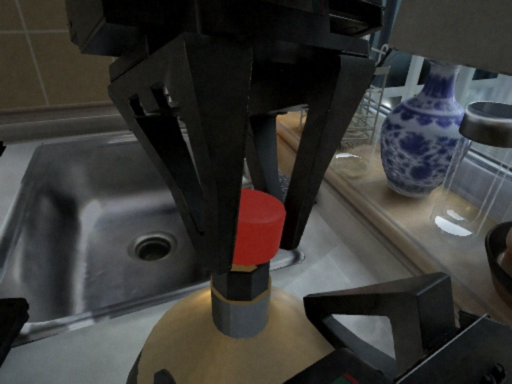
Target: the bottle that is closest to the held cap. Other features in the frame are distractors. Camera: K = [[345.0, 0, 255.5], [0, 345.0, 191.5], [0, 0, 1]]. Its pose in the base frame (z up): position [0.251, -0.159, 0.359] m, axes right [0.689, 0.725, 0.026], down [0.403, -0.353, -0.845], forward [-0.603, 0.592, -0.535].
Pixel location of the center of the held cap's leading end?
(241, 244)

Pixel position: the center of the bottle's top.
(241, 252)

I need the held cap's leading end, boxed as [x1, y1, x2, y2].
[204, 225, 277, 267]

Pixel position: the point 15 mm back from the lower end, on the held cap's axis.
(245, 213)

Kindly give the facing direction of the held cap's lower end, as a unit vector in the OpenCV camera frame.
[-0.14, 0.90, 0.40]

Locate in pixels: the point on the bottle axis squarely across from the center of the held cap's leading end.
(241, 244)

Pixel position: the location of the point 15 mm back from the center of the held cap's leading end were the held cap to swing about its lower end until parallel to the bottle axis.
(241, 216)

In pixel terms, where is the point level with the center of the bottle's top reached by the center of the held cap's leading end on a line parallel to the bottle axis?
(241, 252)

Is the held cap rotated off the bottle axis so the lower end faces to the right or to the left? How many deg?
left, 7 deg

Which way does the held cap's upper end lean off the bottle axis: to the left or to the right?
right

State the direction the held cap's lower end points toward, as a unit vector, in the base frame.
[0.02, -0.18, -0.98]

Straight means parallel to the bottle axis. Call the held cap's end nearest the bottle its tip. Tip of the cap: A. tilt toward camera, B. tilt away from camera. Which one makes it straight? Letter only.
B

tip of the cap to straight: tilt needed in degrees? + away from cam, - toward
+8°

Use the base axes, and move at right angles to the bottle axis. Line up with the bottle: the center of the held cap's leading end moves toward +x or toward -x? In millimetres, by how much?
0.0 mm

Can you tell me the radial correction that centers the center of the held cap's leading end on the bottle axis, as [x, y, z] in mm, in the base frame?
[0.0, -0.1, 0.0]
